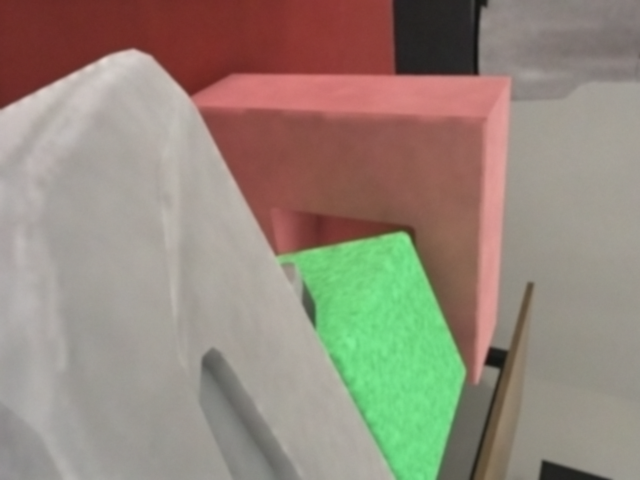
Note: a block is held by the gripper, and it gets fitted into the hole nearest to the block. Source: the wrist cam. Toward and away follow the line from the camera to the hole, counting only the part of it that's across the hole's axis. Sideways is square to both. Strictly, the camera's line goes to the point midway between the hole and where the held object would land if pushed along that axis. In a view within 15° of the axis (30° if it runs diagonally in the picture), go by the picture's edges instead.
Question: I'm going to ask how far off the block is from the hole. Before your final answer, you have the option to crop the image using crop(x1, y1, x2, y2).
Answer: crop(240, 40, 610, 410)
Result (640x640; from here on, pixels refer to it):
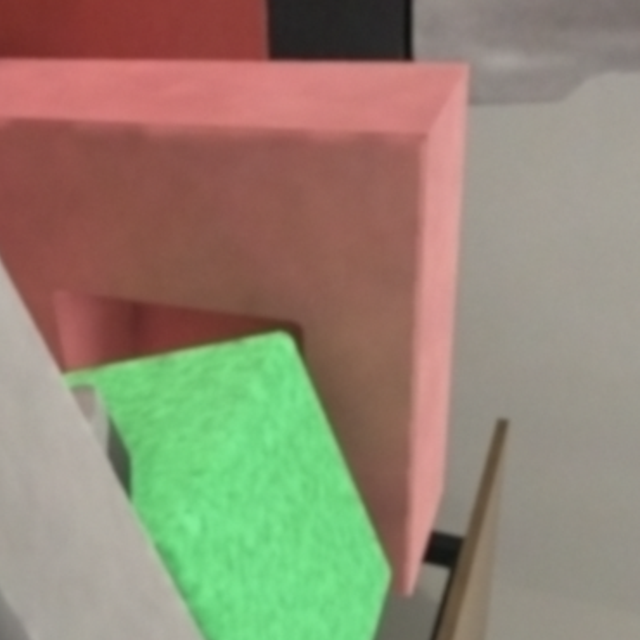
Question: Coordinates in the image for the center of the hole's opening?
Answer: (182, 415)
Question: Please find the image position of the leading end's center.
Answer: (212, 471)
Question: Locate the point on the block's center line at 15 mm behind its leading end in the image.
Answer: (185, 521)
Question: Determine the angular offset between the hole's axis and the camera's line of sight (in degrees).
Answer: 44 deg
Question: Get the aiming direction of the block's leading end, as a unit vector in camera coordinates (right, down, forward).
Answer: [0.40, -0.52, 0.75]
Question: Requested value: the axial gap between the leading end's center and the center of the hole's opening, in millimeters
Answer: 20 mm
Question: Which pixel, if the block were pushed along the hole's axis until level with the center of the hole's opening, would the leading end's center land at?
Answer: (247, 413)
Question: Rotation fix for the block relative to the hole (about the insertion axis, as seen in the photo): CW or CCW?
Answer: CW
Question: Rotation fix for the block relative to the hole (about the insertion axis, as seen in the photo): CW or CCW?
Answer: CW
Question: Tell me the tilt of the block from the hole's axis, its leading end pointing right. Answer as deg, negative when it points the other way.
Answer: -2
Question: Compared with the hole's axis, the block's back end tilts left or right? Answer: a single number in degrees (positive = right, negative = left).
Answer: 2
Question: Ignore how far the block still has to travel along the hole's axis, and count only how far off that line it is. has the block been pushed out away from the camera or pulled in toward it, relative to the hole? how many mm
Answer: pulled in toward the camera, 11 mm
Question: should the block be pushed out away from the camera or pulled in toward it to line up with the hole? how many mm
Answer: pushed out away from the camera, 11 mm
